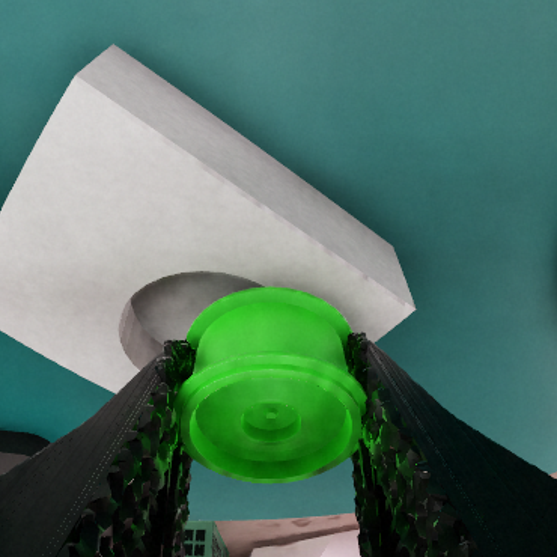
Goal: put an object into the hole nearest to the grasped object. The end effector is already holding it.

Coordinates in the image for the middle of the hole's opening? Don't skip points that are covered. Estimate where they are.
(209, 343)

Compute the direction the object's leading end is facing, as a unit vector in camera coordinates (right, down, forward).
[0.01, -0.38, 0.92]

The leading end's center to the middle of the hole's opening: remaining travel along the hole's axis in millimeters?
2.4 mm

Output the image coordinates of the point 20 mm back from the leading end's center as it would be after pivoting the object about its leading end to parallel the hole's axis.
(271, 435)

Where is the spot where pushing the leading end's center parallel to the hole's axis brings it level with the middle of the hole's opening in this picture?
(269, 344)

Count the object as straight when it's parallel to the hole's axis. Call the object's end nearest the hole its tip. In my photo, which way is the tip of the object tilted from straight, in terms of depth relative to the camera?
Away from the camera

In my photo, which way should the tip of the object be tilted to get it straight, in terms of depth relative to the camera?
Toward the camera

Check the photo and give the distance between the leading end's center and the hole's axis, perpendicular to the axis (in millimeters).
12.4 mm
